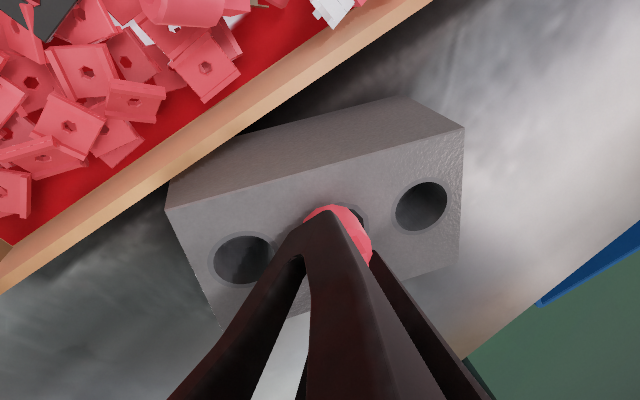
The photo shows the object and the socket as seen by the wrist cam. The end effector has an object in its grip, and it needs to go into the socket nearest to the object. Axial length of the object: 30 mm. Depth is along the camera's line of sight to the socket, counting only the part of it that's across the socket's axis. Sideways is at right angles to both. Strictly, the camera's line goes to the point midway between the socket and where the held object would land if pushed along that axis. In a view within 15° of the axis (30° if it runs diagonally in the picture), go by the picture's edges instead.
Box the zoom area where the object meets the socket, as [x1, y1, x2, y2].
[250, 160, 380, 290]
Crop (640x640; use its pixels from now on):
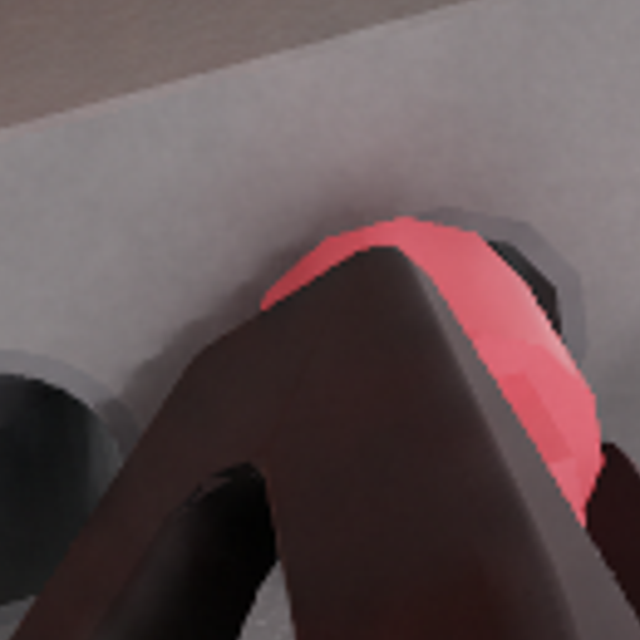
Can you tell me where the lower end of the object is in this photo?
(387, 344)
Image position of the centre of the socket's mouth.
(424, 360)
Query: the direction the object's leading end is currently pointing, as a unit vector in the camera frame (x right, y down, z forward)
[-0.21, -0.43, 0.88]
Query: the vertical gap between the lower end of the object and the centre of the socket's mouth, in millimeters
2 mm
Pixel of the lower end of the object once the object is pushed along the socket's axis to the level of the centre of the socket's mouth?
(378, 326)
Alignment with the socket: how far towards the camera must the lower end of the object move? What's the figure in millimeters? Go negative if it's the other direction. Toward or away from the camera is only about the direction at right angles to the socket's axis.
-4
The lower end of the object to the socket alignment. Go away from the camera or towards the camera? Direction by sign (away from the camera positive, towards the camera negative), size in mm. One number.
+4
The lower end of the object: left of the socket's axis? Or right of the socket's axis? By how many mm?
Left, 2 mm
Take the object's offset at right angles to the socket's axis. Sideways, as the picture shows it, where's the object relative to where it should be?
Too far left
